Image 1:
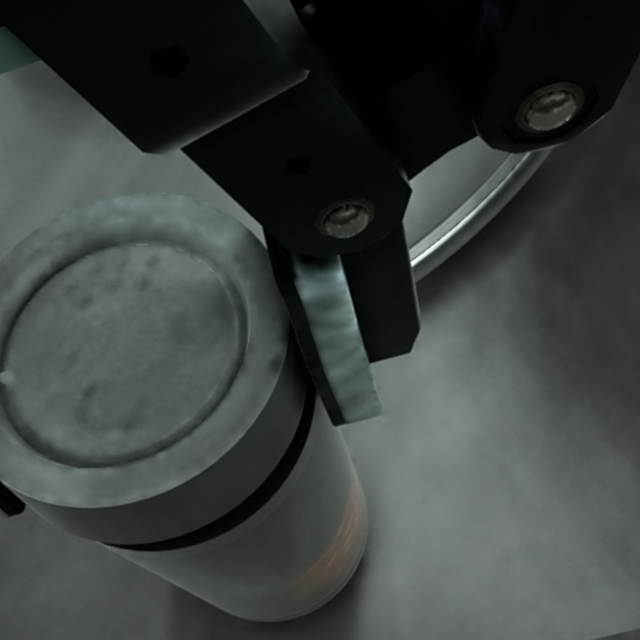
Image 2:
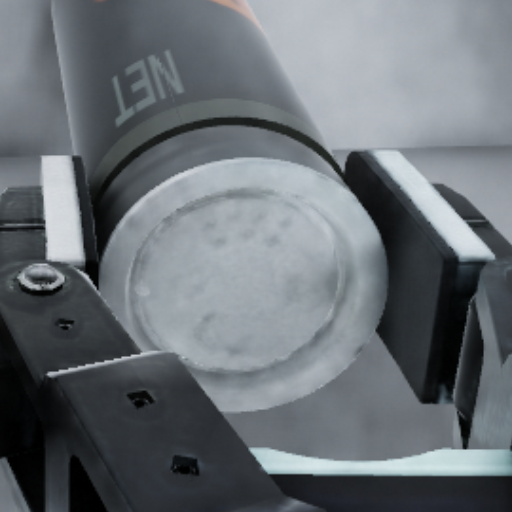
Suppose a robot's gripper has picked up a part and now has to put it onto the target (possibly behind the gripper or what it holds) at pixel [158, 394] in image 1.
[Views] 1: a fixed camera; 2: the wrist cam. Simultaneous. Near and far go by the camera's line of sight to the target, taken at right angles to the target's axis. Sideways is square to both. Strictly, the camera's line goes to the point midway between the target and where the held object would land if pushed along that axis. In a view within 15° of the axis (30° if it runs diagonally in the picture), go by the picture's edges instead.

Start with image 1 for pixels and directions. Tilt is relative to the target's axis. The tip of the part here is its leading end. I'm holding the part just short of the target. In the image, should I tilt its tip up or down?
Up
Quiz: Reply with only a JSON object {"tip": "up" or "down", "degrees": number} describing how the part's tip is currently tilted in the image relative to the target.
{"tip": "down", "degrees": 9}
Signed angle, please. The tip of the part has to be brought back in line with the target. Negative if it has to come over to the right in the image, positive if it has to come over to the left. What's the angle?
2°
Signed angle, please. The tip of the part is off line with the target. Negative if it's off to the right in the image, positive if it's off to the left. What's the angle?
-2°
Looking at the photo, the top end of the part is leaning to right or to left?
left
